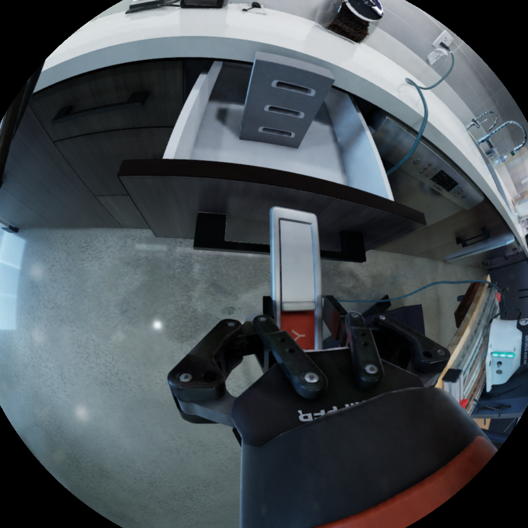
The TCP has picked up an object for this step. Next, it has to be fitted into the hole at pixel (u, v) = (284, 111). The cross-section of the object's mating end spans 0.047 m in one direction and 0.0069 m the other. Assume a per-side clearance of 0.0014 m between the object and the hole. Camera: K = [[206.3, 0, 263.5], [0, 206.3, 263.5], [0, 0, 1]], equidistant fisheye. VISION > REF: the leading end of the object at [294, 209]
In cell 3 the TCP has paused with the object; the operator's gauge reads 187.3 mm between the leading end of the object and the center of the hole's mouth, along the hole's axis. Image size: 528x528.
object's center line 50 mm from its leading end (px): [296, 263]
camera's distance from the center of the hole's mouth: 33.6 cm
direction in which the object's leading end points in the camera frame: [0.00, -0.98, 0.20]
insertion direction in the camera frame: [0.00, -0.97, 0.23]
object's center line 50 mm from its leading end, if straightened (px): [296, 263]
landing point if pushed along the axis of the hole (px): [283, 98]

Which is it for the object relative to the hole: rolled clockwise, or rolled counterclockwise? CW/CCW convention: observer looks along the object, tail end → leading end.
clockwise

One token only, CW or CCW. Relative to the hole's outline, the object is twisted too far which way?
CW

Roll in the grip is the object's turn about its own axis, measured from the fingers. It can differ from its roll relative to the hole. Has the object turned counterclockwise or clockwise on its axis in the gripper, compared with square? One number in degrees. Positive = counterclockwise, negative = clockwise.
-17

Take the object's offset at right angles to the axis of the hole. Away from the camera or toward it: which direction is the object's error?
Toward the camera.

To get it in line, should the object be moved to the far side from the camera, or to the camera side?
To the far side from the camera, 23.9 mm.
